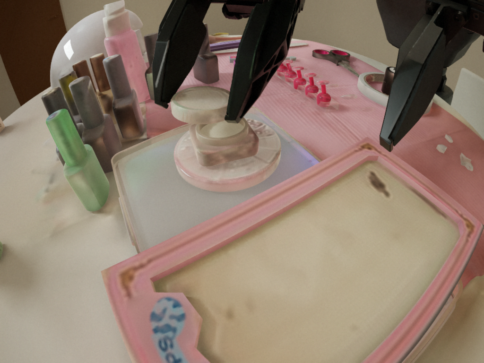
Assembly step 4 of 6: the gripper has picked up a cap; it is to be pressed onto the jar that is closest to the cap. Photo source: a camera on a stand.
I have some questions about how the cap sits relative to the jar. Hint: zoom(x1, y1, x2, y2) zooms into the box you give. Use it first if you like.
zoom(160, 50, 310, 200)
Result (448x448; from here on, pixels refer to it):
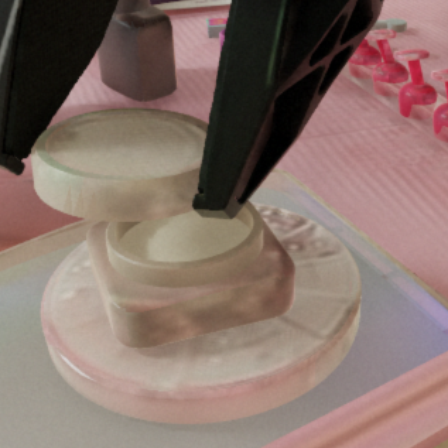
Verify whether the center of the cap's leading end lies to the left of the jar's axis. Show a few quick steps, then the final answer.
Bottom at [129, 176], jar at [183, 224]
Gap along the axis ≈ 8.7 mm
Pushed straight on, it lands at [136, 221]
Its miss has a component of 45.9 px to the left
Scale that way ≈ 6.0 px/mm
Offset = 45.9 / 6.0 = 7.6 mm
Answer: yes
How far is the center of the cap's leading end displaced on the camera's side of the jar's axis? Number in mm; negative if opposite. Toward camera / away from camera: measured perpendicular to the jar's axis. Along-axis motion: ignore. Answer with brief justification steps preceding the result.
Bottom at [129, 176], jar at [183, 224]
Gap along the axis ≈ 8.7 mm
Pushed straight on, it lands at [136, 221]
Its miss has a component of 9.5 px further from the camera
Scale that way ≈ 3.03 px/mm
Offset = 9.5 / 3.03 = 3.1 mm
Answer: -3.1
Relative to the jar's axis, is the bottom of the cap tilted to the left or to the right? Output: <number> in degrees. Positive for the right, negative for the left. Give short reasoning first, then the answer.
Bottom at [129, 176]
10 mm back along its center line: [128, 120]
If it were straight, that would be at [121, 120]
The difference has a component of 7.3 px to the right
At about 6.44 px/mm, that's 7.3 / 6.44 = 1.1 mm
Its top leans asin(1.1 / 10) = 6° that way, so its bottom points to the left
Answer: -6
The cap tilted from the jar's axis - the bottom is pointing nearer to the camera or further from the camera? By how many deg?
0°
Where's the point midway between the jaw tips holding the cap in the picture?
[98, 195]
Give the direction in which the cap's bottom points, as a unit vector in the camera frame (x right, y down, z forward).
[-0.07, 0.73, 0.68]
